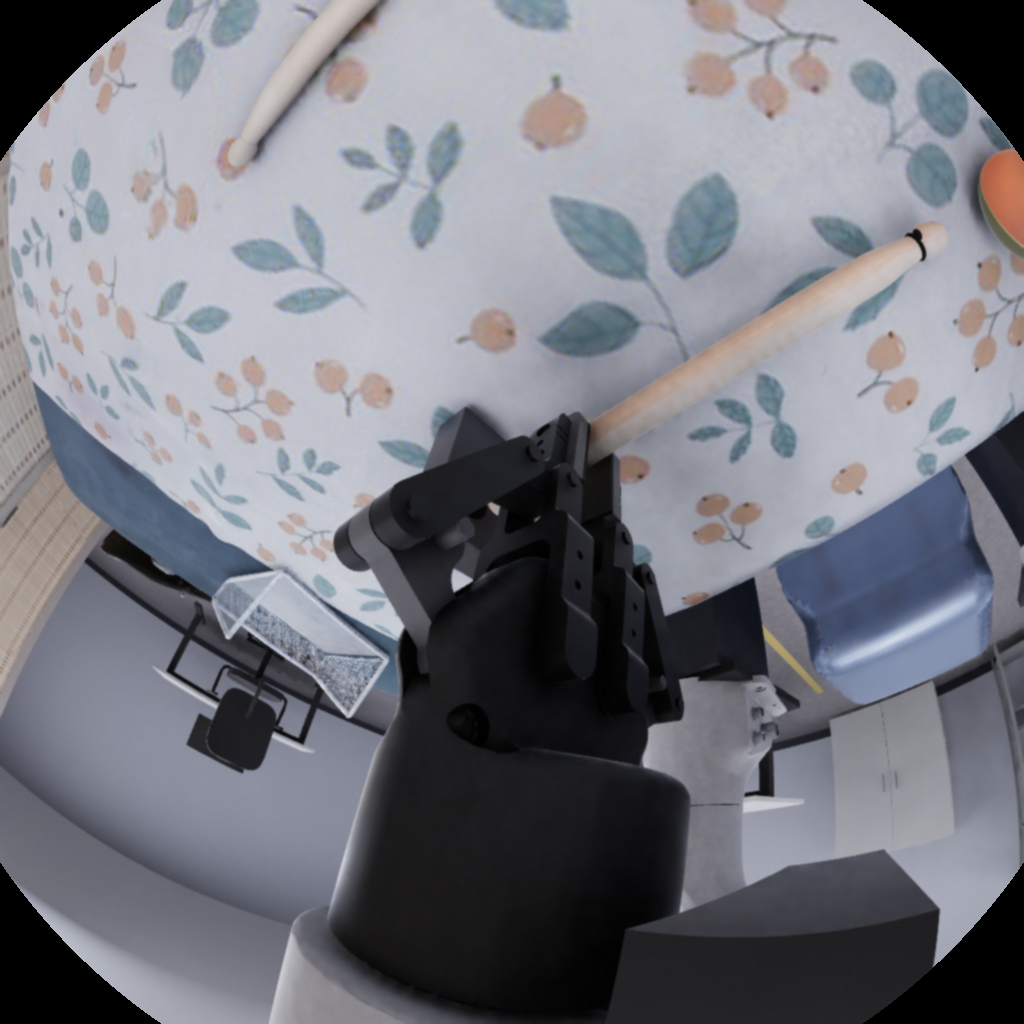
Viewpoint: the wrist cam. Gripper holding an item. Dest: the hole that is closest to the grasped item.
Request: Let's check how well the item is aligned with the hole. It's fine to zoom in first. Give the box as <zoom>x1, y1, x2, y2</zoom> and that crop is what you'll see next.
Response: <zoom>440, 470, 540, 570</zoom>
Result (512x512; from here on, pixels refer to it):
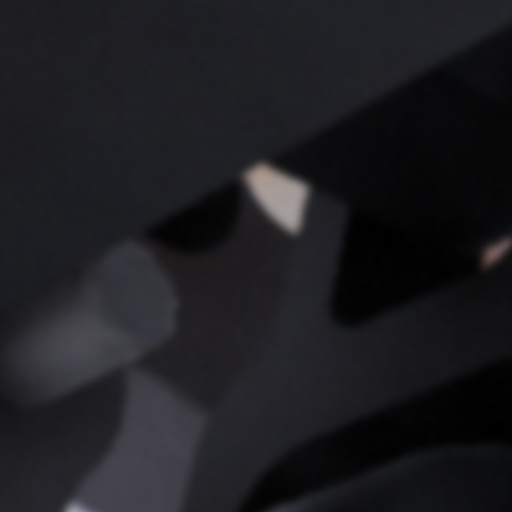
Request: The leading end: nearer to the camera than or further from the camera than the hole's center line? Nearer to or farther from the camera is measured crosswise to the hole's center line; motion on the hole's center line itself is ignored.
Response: Further
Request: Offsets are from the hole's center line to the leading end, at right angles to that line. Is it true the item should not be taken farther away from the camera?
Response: Yes
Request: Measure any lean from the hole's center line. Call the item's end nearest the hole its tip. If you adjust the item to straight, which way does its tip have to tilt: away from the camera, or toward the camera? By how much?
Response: Away from the camera, 6 degrees
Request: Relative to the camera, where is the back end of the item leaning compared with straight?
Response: Away from the camera
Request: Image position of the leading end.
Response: (273,180)
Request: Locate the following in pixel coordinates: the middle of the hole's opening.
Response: (170,163)
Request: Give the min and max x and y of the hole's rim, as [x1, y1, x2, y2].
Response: [97, 74, 240, 254]
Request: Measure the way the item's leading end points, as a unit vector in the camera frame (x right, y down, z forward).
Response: [-0.74, 0.45, 0.49]
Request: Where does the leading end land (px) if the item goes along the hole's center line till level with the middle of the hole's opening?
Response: (228,204)
